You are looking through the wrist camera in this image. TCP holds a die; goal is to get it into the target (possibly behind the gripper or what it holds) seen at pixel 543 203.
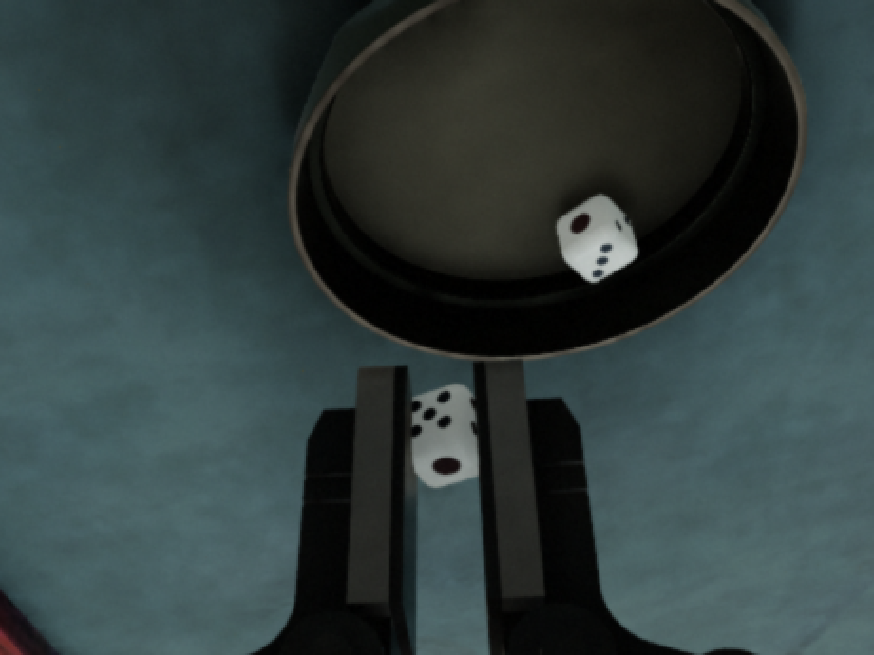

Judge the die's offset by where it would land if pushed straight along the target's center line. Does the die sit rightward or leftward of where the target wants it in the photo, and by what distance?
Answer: Leftward, 20.0 mm
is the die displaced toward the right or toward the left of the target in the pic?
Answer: toward the left
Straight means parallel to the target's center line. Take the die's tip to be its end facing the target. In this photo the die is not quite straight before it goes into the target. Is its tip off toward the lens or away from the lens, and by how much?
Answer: Away from the lens, 6°
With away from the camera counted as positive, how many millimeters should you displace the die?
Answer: -3.6 mm
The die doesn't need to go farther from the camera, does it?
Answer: No, it doesn't.
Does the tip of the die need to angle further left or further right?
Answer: Further left
